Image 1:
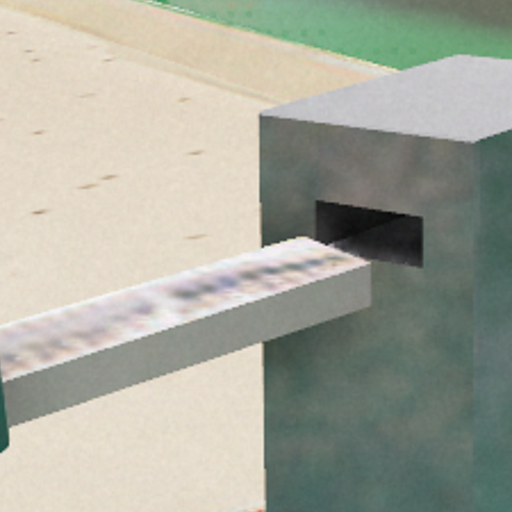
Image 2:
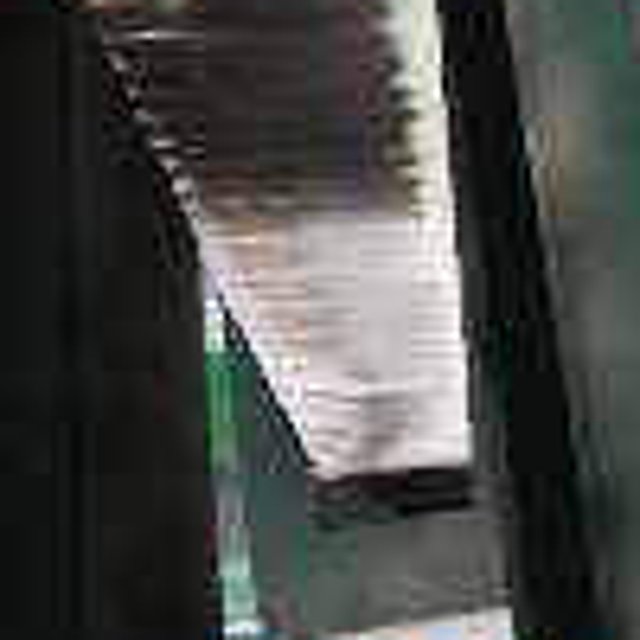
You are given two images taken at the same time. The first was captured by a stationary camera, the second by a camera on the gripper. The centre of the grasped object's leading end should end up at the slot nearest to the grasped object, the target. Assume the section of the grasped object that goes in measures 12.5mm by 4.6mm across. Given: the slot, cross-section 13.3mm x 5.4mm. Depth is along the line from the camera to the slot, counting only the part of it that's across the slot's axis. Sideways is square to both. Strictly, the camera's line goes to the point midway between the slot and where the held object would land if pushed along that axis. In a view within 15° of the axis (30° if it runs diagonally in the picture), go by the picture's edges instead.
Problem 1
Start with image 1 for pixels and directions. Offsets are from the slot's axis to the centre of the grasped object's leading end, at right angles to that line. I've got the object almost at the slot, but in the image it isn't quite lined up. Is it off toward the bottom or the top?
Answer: bottom

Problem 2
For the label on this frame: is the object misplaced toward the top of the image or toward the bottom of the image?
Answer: Bottom

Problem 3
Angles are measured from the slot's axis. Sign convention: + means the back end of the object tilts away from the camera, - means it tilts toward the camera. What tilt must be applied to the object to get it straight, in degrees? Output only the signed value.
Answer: -13

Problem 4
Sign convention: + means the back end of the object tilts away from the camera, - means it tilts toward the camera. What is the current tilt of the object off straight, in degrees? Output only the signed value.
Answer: +13

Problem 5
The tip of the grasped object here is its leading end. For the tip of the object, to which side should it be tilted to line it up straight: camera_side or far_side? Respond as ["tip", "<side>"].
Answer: ["tip", "far_side"]

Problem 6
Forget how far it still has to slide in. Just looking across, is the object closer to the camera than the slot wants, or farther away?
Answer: farther away

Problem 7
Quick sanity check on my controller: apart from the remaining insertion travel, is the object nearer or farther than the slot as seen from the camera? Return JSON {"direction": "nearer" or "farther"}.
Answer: {"direction": "farther"}
